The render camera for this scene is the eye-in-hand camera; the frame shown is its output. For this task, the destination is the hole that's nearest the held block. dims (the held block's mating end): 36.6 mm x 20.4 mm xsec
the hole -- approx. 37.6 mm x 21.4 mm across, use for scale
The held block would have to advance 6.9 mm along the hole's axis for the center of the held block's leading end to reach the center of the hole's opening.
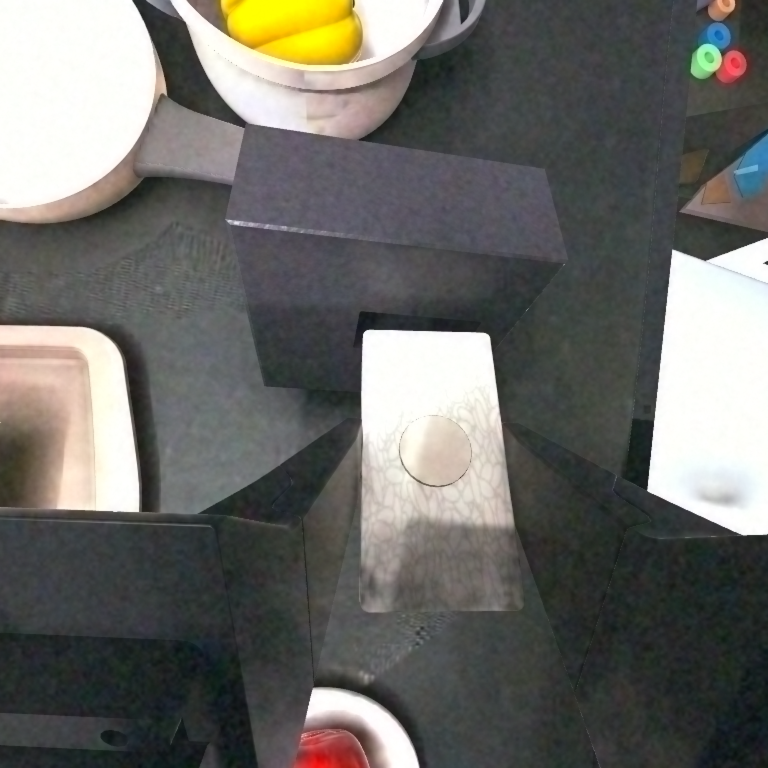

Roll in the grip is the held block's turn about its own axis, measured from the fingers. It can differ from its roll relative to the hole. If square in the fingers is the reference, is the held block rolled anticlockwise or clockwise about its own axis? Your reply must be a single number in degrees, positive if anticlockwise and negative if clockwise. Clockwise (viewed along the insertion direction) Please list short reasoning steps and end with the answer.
Across its leading end, its midline runs from (362, 346) to (480, 349)
Square in the fingers, that would run from (362, 348) to (481, 347)
So it's rolled about 4° clockwise
Answer: -4

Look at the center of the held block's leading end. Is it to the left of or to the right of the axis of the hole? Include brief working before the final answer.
Leading end at (421, 347), hole at (414, 335)
Gap along the axis ≈ 6.9 mm
Pushed straight in, it lands at (420, 328)
Its miss has a component of 7.1 px to the right
Scale that way ≈ 3.15 px/mm
Offset = 7.1 / 3.15 = 2.3 mm
Answer: right

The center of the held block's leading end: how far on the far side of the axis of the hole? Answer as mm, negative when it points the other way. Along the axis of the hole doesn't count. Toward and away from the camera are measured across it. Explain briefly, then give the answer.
Leading end at (421, 347), hole at (414, 335)
Gap along the axis ≈ 6.9 mm
Pushed straight in, it lands at (420, 328)
Its miss has a component of 6.2 px nearer to the camera
Scale that way ≈ 1.69 px/mm
Offset = 6.2 / 1.69 = 3.7 mm
Answer: -3.7

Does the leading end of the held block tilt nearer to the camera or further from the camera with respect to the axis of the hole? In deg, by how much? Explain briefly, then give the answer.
If it were straight, the held block would be seen about 60° from end-on
It's seen about 60° from end-on
Its back end leans 60 - 60 = 0°
Answer: 0°

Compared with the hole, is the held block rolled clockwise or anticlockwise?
anticlockwise

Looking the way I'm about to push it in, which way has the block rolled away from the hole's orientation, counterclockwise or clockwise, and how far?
Counterclockwise, 5°.

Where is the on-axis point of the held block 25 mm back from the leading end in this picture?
(426, 425)

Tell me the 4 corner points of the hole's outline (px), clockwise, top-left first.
(359, 311), (481, 321), (459, 355), (352, 347)

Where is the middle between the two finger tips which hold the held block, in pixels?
(423, 438)

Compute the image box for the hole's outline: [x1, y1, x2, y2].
[352, 311, 481, 355]

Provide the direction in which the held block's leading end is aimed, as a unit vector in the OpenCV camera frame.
[-0.01, -0.91, 0.42]

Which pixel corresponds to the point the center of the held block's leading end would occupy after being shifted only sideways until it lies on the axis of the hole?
(414, 354)
